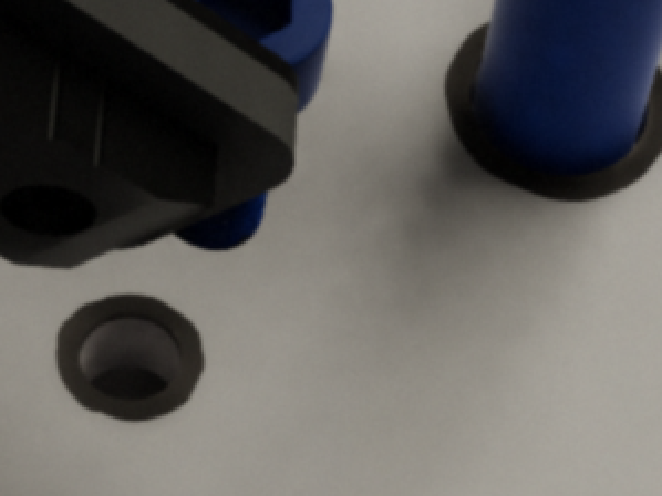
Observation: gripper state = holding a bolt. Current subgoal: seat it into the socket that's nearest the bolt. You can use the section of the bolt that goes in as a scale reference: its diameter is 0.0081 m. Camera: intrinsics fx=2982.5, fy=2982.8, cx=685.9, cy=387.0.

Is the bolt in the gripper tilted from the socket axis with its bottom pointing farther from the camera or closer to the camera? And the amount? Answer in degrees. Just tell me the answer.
0.8 deg closer
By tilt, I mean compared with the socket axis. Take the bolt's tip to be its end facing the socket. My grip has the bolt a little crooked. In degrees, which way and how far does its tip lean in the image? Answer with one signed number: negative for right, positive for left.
2.6°
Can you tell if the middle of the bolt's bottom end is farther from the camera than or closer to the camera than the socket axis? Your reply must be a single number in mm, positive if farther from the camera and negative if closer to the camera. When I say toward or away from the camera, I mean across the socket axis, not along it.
-2.7
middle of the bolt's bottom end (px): (211, 210)
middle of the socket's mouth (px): (130, 356)
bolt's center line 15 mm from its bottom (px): (228, 104)
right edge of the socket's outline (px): (181, 358)
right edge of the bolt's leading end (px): (263, 215)
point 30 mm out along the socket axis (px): (136, 174)
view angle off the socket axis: 28.8 deg
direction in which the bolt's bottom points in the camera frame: [-0.22, 0.48, 0.85]
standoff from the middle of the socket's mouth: 29.5 mm
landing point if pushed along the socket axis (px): (198, 386)
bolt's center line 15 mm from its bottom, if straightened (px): (219, 106)
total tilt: 2.7 deg
